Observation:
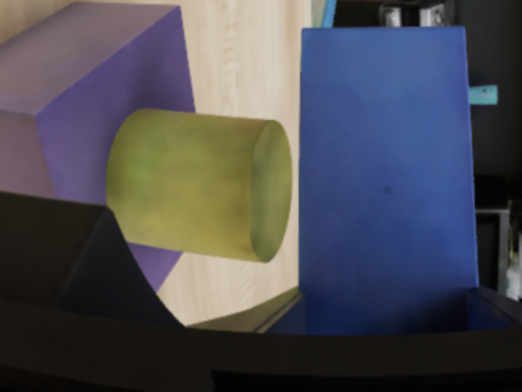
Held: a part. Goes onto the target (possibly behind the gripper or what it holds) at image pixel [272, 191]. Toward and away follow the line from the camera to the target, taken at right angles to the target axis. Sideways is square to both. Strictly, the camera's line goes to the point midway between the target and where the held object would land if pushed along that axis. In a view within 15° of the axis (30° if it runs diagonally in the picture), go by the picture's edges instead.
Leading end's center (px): (313, 202)
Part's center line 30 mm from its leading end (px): (431, 201)
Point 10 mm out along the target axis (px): (310, 194)
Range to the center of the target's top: 19.1 cm
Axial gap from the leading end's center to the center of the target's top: 10 mm
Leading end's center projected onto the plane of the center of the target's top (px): (275, 199)
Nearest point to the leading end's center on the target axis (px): (311, 194)
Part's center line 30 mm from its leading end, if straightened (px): (431, 207)
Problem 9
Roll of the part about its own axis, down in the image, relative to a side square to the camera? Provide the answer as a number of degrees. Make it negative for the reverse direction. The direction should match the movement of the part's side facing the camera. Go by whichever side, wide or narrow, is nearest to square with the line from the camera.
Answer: -2
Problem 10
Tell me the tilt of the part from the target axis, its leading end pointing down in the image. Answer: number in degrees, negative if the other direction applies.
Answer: 3
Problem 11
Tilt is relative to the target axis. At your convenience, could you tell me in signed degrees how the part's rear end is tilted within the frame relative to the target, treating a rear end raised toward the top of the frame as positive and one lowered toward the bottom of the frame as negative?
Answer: +3°
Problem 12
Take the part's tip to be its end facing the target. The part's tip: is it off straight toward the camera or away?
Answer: Toward, by 9°.
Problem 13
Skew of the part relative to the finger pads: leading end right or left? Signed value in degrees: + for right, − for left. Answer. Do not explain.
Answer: -90
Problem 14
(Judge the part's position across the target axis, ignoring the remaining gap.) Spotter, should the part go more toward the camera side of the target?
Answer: Yes
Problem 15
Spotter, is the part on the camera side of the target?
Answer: No
